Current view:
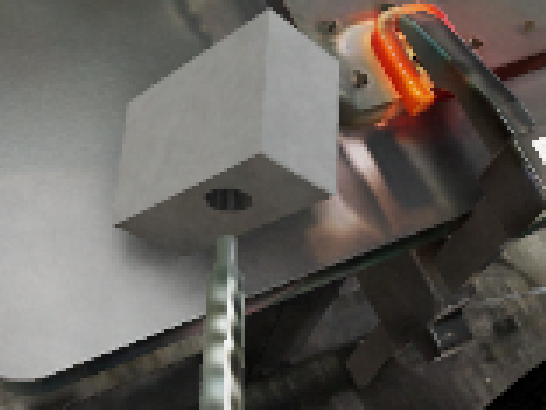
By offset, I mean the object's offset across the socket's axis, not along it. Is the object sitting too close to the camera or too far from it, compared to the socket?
Too close

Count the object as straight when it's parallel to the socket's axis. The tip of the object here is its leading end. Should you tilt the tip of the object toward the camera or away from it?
toward

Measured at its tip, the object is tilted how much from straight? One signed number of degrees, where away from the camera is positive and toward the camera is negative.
+15°
